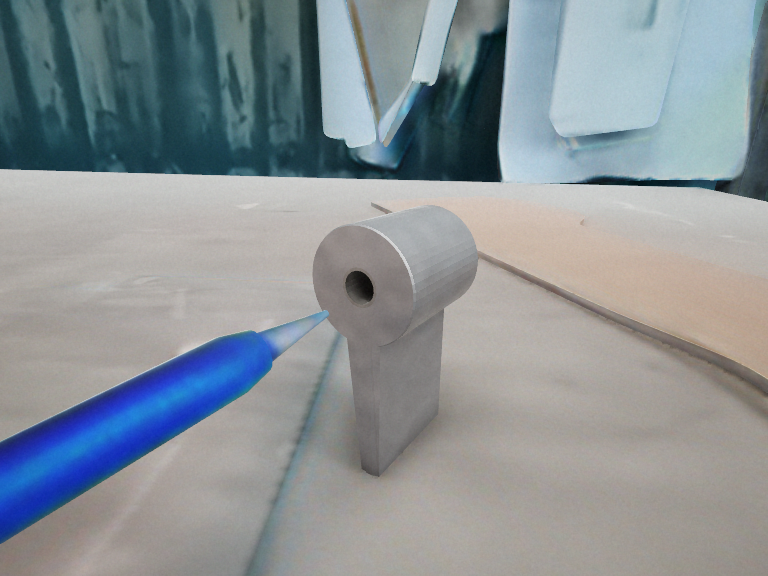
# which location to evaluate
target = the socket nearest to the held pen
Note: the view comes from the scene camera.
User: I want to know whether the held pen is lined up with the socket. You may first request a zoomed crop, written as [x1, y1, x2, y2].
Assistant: [210, 220, 400, 410]
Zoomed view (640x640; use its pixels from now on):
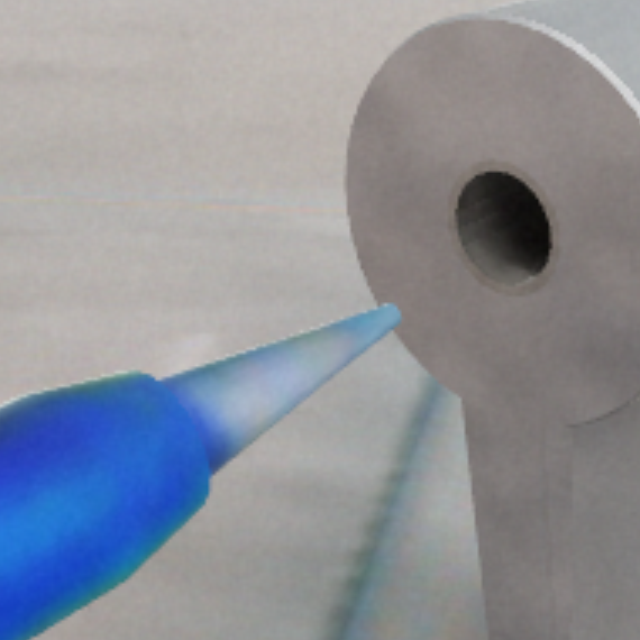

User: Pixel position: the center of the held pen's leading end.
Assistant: [392, 314]

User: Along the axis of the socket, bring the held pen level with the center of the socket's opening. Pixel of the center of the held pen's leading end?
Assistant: [506, 259]

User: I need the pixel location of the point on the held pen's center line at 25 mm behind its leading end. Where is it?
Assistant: [59, 496]

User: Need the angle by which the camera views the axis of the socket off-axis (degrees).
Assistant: 41°

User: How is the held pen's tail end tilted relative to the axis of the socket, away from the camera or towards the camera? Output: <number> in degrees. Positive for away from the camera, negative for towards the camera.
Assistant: 7

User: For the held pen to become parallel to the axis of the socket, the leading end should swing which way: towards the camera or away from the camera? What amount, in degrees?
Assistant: Away, 7°

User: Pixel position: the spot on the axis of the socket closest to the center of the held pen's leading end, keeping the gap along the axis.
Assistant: [387, 280]

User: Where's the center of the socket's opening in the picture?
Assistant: [502, 228]

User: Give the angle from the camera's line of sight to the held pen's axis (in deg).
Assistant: 53°

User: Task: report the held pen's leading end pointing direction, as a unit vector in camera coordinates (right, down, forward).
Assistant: [0.62, -0.35, 0.71]

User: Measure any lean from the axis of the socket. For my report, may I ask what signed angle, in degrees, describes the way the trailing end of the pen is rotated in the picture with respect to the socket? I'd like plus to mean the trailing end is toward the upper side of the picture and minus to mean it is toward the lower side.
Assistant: -3°

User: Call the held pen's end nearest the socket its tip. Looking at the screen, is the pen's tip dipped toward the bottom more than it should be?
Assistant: No

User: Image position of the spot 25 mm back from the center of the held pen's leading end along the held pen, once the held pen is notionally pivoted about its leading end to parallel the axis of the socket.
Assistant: [73, 466]

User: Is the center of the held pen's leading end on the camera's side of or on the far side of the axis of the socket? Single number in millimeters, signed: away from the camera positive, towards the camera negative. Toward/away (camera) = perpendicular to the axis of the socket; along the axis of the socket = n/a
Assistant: 0.9

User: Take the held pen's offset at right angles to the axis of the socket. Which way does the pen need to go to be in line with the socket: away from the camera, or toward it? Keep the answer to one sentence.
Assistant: It needs to go toward the camera.
